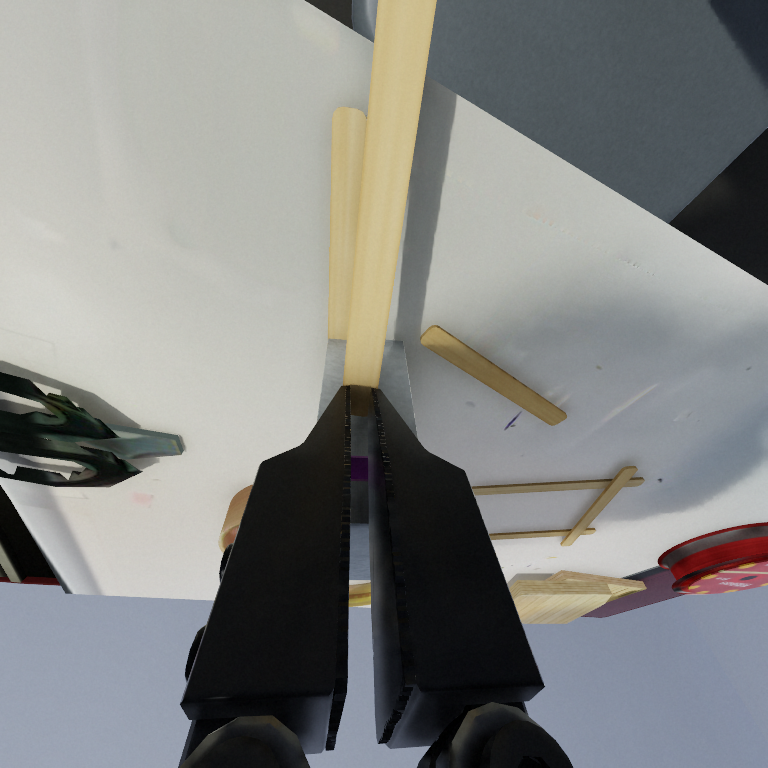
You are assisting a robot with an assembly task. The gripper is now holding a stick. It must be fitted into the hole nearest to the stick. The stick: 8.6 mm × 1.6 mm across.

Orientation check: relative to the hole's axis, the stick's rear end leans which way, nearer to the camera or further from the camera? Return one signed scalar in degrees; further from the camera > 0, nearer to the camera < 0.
14
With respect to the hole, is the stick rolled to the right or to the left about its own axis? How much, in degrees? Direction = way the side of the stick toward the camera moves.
7 degrees left
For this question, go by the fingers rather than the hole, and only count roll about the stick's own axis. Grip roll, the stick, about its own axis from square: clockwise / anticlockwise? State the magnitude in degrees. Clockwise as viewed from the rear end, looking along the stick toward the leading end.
7 degrees clockwise
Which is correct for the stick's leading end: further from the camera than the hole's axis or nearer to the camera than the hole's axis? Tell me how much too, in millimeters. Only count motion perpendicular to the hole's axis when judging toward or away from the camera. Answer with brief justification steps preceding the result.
Leading end at [357, 414], hole at [365, 468]
Gap along the axis ≈ 9.2 mm
Pushed straight in, it lands at [354, 436]
Its miss has a component of 30.3 px further from the camera
Scale that way ≈ 3.11 px/mm
Offset = 30.3 / 3.11 = 9.7 mm
So: 9.7 mm further
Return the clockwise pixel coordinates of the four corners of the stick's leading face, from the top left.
[342, 410], [372, 414], [372, 418], [341, 413]
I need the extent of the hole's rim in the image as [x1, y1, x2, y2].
[338, 456, 391, 480]
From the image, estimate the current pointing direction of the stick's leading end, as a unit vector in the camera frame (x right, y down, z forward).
[-0.14, 0.87, 0.47]
